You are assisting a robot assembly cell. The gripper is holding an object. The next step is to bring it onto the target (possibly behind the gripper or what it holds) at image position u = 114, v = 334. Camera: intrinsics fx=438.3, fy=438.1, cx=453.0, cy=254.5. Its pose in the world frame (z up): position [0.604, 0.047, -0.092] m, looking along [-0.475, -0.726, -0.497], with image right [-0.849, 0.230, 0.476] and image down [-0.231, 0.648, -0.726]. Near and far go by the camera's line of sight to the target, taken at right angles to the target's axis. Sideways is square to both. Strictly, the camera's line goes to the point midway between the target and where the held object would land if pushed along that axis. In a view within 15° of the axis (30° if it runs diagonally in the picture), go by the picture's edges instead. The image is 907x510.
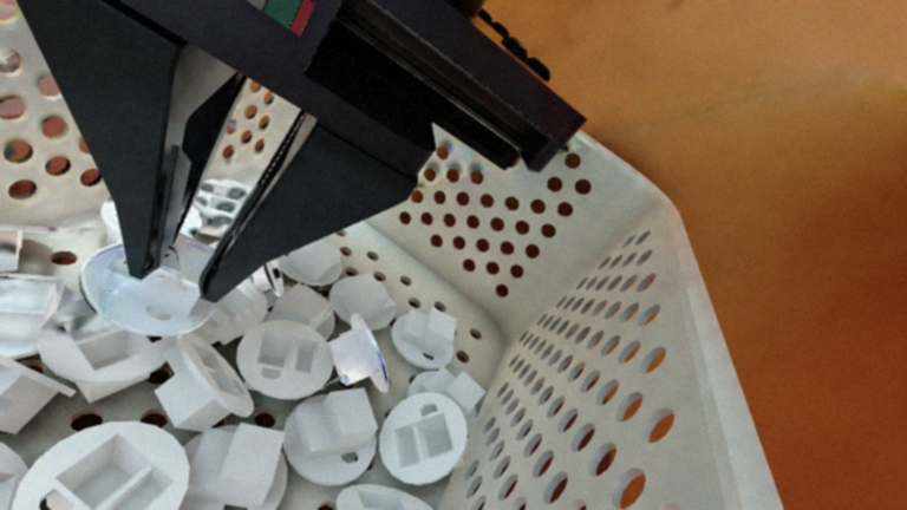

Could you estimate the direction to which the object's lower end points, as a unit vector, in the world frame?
[0.21, -0.01, -0.98]

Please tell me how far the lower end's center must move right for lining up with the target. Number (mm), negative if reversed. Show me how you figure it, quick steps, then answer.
Lower end at [151, 291], target at [114, 334]
Gap along the axis ≈ 21.2 mm
Pushed straight on, it lands at [142, 337]
Its miss has a component of 29.1 px right
Scale that way ≈ 4.02 px/mm
Offset = 29.1 / 4.02 = 7.2 mm
Final answer: -7.2

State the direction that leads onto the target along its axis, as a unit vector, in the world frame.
[0.00, 0.00, -1.00]

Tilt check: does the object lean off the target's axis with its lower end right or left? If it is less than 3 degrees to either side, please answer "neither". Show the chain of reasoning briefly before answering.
Lower end at [151, 291]
20 mm back along its center line: [179, 244]
If it were straight, that would be at [161, 239]
The difference has a component of 18.3 px right
At about 4.46 px/mm, that's 18.3 / 4.46 = 4.1 mm
Its top leans asin(4.1 / 20) = 12° that way, so its lower end points left
Final answer: Left

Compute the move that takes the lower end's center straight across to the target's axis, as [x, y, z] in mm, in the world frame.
[7.3, 0.0, 0.0]

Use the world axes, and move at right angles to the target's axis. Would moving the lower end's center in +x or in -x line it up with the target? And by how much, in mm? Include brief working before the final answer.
Move right ≈ -7.2 mm, along [-0.99, -0.14, 0.00]
Move away from the camera ≈ 1.1 mm, along [0.14, -0.99, 0.00]
x: -7.2 × -0.99 + 1.1 × 0.14 = 7.3 mm
Final answer: +x, 7.3 mm
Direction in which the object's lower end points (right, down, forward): [-0.65, 0.65, 0.39]
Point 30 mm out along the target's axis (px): [124, 263]
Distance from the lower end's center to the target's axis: 7.3 mm
